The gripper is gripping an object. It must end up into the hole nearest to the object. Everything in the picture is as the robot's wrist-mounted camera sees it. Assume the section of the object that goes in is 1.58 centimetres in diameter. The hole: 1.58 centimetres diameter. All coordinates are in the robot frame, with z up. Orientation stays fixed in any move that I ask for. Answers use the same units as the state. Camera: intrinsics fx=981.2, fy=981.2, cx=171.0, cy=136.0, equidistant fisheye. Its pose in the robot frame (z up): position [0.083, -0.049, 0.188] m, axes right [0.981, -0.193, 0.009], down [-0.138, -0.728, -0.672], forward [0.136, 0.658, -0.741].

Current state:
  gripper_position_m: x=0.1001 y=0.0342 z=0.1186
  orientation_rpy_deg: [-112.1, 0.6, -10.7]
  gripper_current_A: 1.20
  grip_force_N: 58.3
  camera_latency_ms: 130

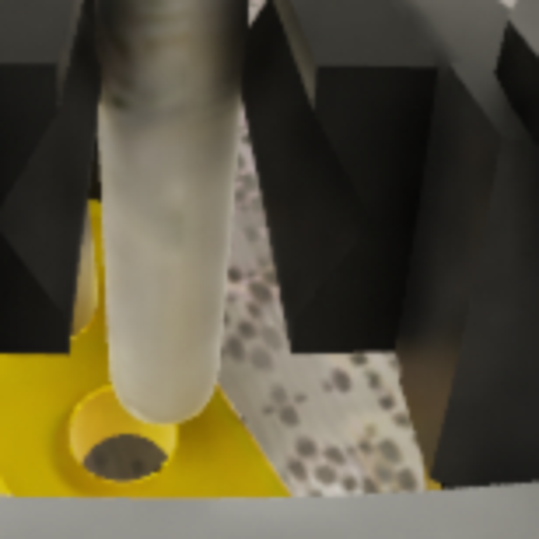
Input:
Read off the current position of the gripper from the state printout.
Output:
x=0.1001 y=0.0342 z=0.1186

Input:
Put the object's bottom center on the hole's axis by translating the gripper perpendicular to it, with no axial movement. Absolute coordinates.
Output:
x=0.0933 y=0.0316 z=0.1186

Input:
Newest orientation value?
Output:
[-112.1, 0.6, -10.7]

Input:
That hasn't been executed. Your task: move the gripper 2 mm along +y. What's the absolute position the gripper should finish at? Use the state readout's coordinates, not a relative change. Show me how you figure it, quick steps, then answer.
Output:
Now at x=0.1001 y=0.0342 z=0.1186
Move by x=0.0000 y=0.0020 z=0.0000
x: 0.1001 + 0.0000 = 0.1001
y: 0.0342 + 0.0020 = 0.0362
z: 0.1186 + 0.0000 = 0.1186
=> x=0.1001 y=0.0362 z=0.1186
